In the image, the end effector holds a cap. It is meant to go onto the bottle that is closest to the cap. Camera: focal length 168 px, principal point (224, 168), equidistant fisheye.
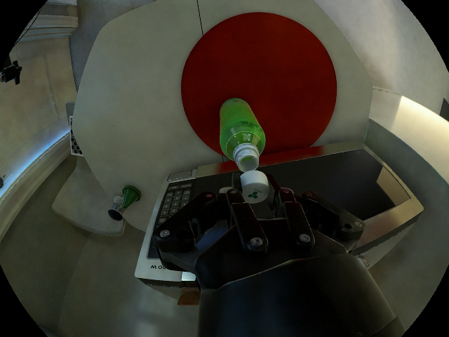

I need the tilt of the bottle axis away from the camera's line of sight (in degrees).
36 degrees

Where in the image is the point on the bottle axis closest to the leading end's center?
(252, 181)

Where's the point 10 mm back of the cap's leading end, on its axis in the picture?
(253, 188)

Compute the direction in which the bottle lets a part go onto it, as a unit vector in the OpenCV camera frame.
[-0.02, -0.59, 0.81]

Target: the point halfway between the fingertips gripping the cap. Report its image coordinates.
(251, 182)

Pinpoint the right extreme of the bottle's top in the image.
(258, 161)

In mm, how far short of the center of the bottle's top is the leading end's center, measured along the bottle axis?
30 mm

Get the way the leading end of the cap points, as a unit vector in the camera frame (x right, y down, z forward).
[0.01, -0.62, 0.78]

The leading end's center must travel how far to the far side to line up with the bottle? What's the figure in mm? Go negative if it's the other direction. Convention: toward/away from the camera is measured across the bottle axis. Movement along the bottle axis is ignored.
0

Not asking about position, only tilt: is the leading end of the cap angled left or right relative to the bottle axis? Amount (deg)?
right, 2 degrees

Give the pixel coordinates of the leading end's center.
(252, 181)

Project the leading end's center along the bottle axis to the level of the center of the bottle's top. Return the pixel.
(248, 164)
